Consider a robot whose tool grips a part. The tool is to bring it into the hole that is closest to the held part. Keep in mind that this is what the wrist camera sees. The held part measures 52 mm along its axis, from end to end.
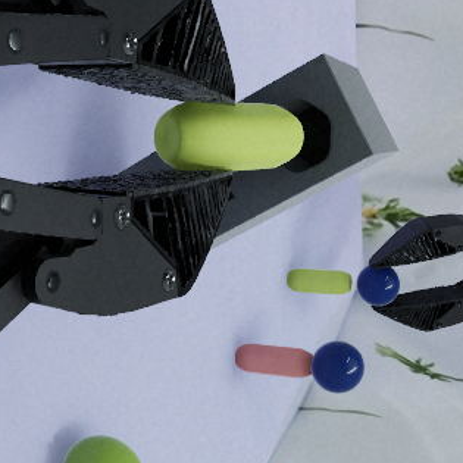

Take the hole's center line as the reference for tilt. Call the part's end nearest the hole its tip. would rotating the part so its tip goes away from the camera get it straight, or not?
yes
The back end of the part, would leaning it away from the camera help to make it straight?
No
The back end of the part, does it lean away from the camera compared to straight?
Yes
